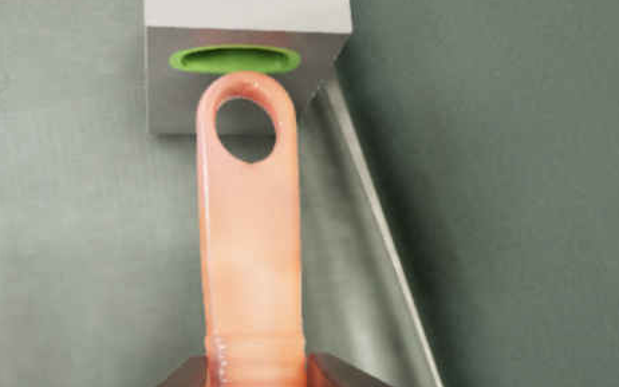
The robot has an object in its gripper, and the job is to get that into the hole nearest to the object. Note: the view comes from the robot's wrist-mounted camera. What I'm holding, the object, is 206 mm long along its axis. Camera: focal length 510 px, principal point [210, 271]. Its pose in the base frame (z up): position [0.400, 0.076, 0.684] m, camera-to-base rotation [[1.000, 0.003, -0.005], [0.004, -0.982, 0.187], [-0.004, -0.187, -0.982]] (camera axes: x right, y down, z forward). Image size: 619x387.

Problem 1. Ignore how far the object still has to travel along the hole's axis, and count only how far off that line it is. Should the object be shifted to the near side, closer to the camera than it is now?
Yes

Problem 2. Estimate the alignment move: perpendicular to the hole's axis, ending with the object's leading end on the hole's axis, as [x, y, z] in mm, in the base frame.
[-2.2, -0.1, 3.6]

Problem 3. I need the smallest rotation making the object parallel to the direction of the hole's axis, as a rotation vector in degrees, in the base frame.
[2, 0, 0]

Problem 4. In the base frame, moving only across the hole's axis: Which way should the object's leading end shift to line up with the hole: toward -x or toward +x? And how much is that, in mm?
2 mm -x

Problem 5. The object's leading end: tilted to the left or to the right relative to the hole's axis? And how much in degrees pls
1° left

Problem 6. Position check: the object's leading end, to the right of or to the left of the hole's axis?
Right

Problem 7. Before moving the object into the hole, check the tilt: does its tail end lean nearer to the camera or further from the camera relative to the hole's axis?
Nearer

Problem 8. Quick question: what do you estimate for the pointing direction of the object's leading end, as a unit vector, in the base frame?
[-0.05, 1.00, -0.04]

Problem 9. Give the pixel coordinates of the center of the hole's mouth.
[235, 60]

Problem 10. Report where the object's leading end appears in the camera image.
[244, 76]

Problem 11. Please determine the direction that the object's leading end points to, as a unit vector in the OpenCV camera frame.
[-0.05, -0.97, 0.22]

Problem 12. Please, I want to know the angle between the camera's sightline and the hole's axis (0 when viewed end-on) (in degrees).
57

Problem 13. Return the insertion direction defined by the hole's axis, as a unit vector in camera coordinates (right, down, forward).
[-0.04, -0.98, 0.19]

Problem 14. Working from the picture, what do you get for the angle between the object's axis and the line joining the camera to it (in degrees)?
56

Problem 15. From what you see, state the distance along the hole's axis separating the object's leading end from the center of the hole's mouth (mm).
2

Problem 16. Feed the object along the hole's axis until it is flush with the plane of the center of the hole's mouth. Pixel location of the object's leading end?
[243, 68]

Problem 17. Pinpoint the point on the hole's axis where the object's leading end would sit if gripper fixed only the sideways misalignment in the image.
[236, 68]

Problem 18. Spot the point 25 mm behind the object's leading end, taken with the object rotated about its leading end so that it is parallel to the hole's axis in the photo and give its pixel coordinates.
[249, 171]
